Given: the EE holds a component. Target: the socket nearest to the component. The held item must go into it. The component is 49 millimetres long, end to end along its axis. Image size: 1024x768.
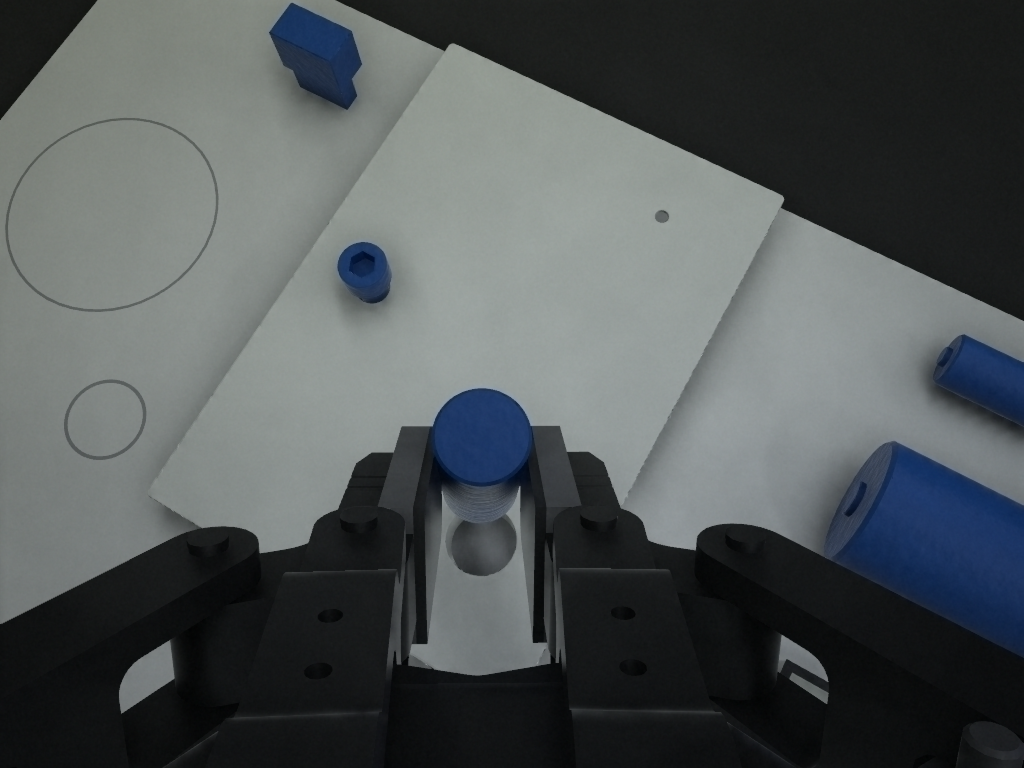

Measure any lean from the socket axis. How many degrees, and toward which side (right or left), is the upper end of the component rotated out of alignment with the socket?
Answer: 4° to the right
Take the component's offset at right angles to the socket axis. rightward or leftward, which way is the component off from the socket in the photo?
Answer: rightward
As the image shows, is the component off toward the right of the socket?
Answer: Yes
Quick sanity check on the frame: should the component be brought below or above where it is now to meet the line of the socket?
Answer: Below
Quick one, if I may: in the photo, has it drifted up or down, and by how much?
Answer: Up, 7.6 mm
